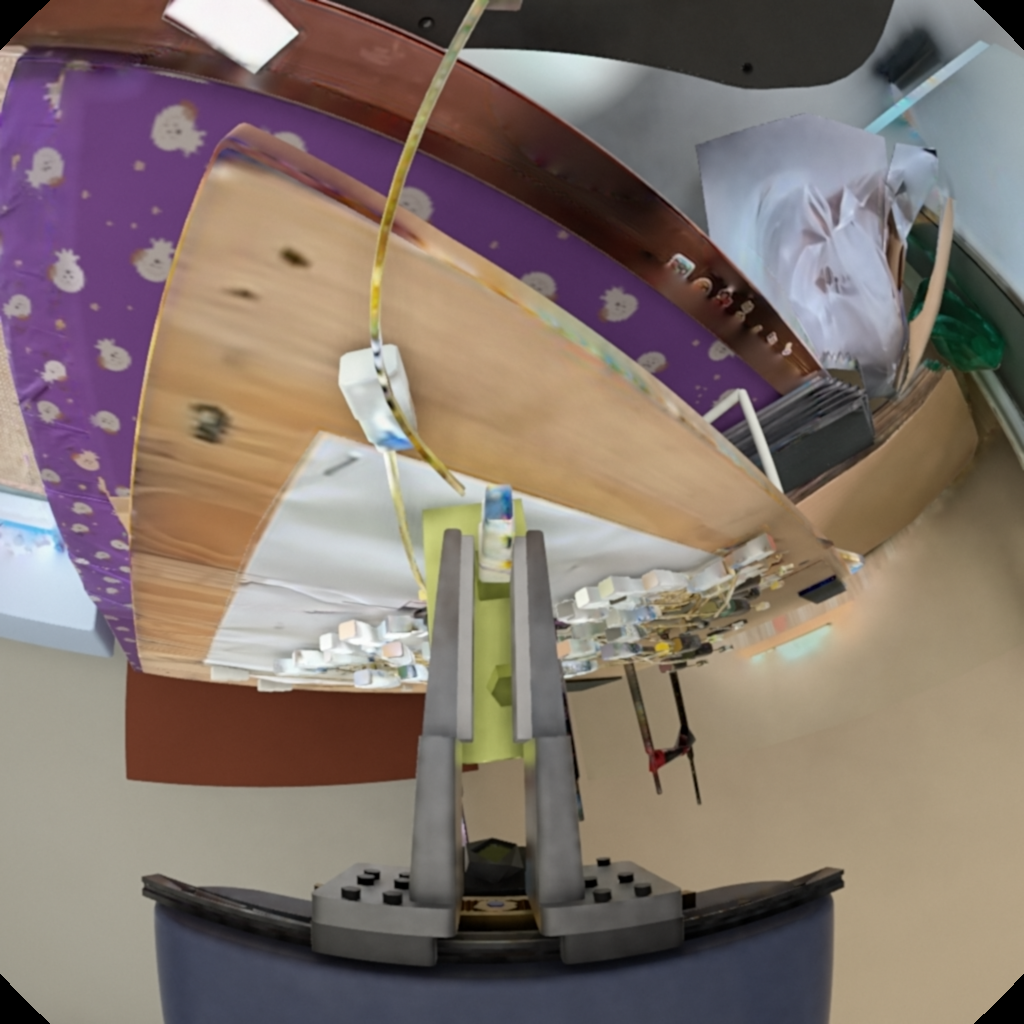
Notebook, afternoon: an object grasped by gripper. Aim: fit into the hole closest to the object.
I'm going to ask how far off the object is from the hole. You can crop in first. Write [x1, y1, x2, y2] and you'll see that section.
[410, 460, 600, 650]
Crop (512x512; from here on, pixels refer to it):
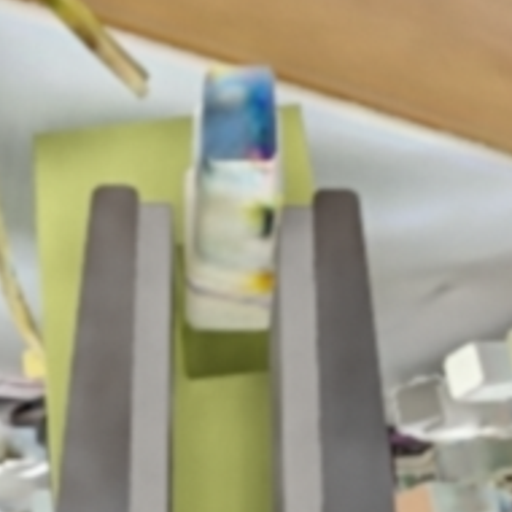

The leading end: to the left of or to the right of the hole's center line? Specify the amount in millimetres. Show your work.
Leading end at [228, 281], hole at [232, 305]
Gap along the axis ≈ 6.8 mm
Pushed straight in, it lands at [231, 305]
Its miss has a component of 1.1 px to the left
Scale that way ≈ 9.28 px/mm
Offset = 1.1 / 9.28 = 0.1 mm
Answer: 0.1 mm left

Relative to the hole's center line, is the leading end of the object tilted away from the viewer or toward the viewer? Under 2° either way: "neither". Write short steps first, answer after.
If it were straight, the object would be seen about 23° from end-on
It's seen about 27° from end-on
Its tail end leans 27 - 23 = 4° away from the viewer, so its leading end points toward the viewer
Answer: Toward

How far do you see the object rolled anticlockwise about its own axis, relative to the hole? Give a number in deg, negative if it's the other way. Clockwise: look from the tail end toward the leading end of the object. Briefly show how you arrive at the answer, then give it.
Across its leading end, its midline runs from [184, 281] to [272, 281]
Matched to the hole, that would run from [185, 284] to [271, 277]
So it's rolled about 5° clockwise
Answer: -5

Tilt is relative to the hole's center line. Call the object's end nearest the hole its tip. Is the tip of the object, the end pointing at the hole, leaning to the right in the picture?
No

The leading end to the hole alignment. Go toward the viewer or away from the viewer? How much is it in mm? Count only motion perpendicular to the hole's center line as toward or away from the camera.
0.0 mm

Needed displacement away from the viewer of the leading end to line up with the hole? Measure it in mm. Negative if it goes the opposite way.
0.0
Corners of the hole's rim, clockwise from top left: [163, 245], [284, 231], [304, 366], [177, 382]
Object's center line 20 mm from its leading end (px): [235, 179]
